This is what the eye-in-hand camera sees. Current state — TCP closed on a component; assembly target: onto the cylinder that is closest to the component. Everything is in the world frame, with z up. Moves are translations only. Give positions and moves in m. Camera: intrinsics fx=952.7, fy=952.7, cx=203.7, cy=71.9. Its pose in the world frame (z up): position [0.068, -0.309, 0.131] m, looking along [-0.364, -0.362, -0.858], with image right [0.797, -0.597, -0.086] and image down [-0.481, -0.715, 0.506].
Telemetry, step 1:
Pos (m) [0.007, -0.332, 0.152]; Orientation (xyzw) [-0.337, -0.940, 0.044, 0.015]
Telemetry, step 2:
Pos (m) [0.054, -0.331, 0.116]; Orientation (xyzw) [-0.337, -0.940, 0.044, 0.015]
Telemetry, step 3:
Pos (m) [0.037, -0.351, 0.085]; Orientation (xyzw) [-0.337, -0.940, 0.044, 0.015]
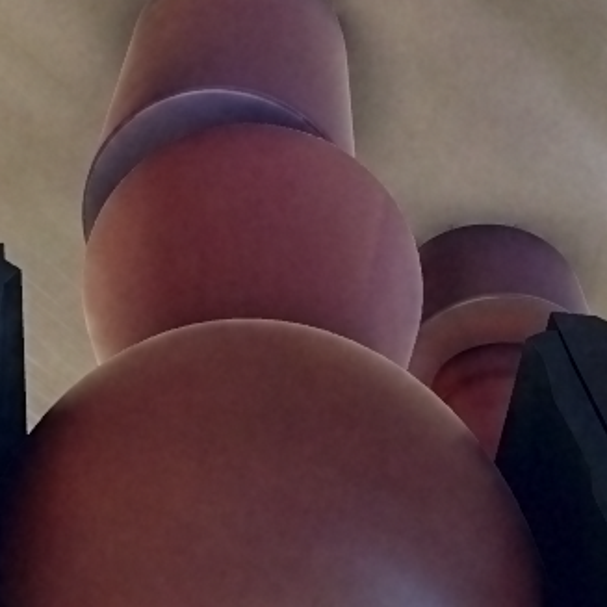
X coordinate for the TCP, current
0.037 m
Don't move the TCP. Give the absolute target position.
[0.037, -0.351, 0.085]
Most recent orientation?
[-0.337, -0.940, 0.044, 0.015]
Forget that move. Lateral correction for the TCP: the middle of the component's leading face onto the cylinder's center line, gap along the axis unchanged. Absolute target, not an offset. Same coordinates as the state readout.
[0.033, -0.349, 0.085]
